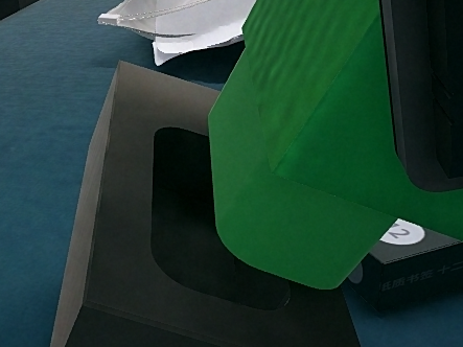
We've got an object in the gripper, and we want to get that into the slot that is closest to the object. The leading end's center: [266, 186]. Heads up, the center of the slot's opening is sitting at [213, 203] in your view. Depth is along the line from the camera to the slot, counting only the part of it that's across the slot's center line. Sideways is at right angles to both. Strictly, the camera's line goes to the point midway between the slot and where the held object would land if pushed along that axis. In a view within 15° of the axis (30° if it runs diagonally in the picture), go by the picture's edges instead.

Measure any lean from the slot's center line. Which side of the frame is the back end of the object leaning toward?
Right

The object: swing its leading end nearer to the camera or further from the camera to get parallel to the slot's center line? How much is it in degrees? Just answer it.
nearer, 1°

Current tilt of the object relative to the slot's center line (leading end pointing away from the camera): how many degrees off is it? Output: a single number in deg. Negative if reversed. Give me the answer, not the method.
+1

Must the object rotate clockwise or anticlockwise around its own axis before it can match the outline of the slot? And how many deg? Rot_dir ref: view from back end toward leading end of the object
0°

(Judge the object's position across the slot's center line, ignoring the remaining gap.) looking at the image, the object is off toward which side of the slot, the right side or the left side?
the right side

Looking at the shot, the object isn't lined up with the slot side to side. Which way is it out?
Right

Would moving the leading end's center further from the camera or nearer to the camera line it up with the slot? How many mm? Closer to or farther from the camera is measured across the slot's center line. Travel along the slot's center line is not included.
nearer, 9.6 mm

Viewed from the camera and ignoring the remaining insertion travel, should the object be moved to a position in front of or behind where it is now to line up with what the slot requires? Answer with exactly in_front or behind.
in_front

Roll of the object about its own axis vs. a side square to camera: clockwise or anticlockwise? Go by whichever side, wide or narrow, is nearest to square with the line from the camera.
anticlockwise
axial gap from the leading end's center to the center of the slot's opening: 4.7 mm
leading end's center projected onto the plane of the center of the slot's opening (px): [257, 201]
